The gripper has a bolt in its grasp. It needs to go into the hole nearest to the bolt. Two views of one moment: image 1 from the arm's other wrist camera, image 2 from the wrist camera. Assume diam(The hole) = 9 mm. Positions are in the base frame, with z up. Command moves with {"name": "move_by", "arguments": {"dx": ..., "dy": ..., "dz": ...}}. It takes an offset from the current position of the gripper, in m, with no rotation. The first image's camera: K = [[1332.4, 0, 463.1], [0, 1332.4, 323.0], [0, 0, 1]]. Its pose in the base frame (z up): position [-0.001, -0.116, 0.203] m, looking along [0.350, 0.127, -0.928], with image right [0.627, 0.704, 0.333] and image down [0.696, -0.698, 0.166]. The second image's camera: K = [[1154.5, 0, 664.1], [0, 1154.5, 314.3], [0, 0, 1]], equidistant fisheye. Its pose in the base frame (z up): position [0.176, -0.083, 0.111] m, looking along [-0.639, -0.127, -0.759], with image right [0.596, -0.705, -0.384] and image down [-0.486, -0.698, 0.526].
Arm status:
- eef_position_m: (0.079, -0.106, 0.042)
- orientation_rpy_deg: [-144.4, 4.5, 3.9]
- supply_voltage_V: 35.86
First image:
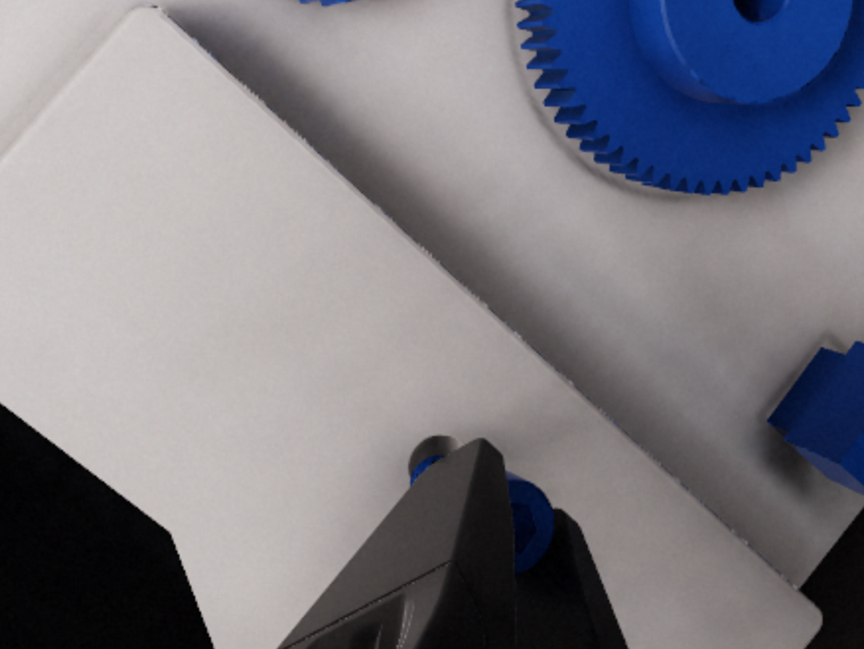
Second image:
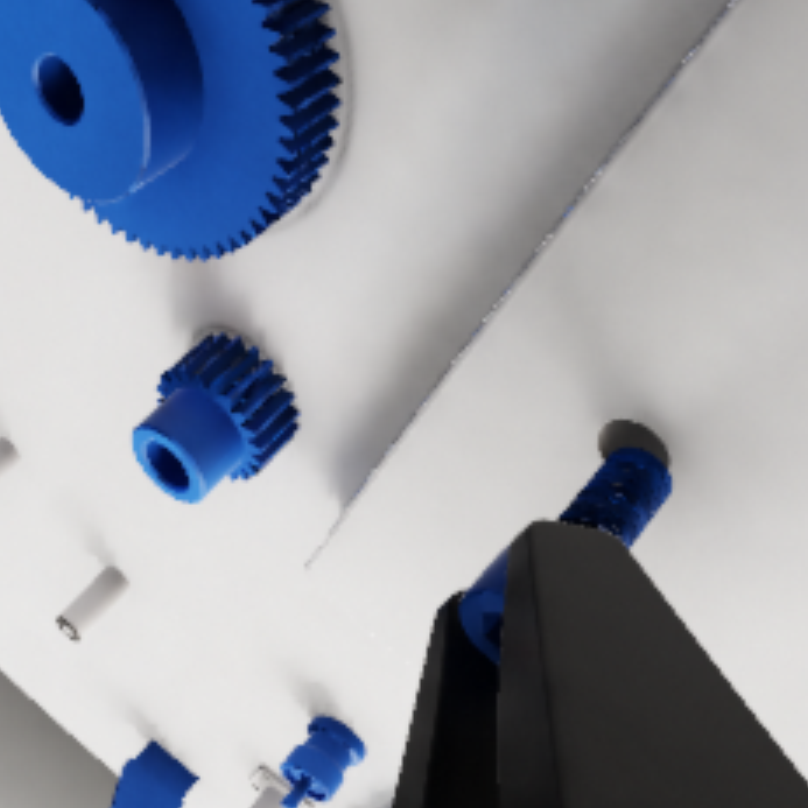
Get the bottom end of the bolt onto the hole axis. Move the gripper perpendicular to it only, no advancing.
{"name": "move_by", "arguments": {"dx": 0.000, "dy": 0.002, "dz": 0.000}}
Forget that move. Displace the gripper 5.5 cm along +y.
{"name": "move_by", "arguments": {"dx": 0.000, "dy": 0.055, "dz": 0.000}}
